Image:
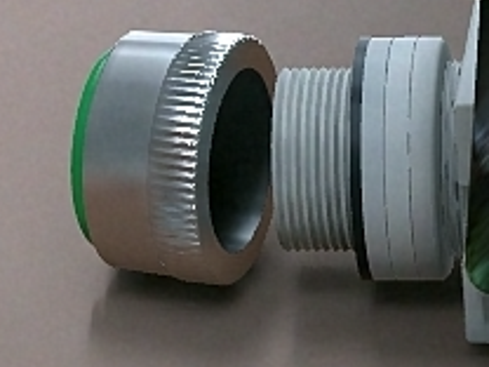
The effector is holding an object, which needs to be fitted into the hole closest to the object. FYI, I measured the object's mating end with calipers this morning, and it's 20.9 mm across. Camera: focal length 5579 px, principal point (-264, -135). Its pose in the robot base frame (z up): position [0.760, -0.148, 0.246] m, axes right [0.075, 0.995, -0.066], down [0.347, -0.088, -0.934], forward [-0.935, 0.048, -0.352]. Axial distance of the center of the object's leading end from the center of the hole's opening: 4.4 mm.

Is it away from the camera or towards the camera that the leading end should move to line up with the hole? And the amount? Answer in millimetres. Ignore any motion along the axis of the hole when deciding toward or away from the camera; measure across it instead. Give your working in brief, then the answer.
Leading end at (282, 159), hole at (241, 160)
Gap along the axis ≈ 4.4 mm
Pushed straight in, it lands at (246, 155)
Its miss has a component of 4.9 px away from the camera
Scale that way ≈ 2.96 px/mm
Offset = 4.9 / 2.96 = 1.7 mm
=> 1.7 mm towards
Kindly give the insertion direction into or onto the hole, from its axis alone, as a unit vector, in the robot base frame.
[-0.49, -0.87, -0.02]
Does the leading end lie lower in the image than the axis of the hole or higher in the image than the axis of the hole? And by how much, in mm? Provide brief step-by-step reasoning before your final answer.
Leading end at (282, 159), hole at (241, 160)
Gap along the axis ≈ 4.4 mm
Pushed straight in, it lands at (246, 155)
Its miss has a component of 5.1 px up in the image
Scale that way ≈ 8.78 px/mm
Offset = 5.1 / 8.78 = 0.6 mm
=> 0.6 mm higher
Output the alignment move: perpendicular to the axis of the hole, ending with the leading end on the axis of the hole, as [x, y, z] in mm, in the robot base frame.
[1.5, -0.9, 0.2]
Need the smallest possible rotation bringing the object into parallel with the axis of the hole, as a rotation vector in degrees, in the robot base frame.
[0, 1, -14]
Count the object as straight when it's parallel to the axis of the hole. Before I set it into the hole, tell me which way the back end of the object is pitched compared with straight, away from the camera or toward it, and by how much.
Away from the camera by 12°
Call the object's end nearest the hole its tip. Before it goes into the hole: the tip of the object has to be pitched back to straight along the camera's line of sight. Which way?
Away from the lens
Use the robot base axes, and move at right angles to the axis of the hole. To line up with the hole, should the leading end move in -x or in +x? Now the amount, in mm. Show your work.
Move down in the image ≈ 0.6 mm, along [0.38, -0.19, -0.91]
Move away from the camera ≈ -1.7 mm, along [-0.79, 0.45, -0.42]
x: 0.6 × 0.38 + -1.7 × -0.79 = 1.6 mm
=> 1.6 mm +x
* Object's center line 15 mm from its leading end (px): (414, 158)
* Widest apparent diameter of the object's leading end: 183 px
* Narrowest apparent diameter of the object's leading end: 23 px
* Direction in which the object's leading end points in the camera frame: [-0.98, 0.02, 0.22]
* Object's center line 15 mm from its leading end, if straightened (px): (408, 172)
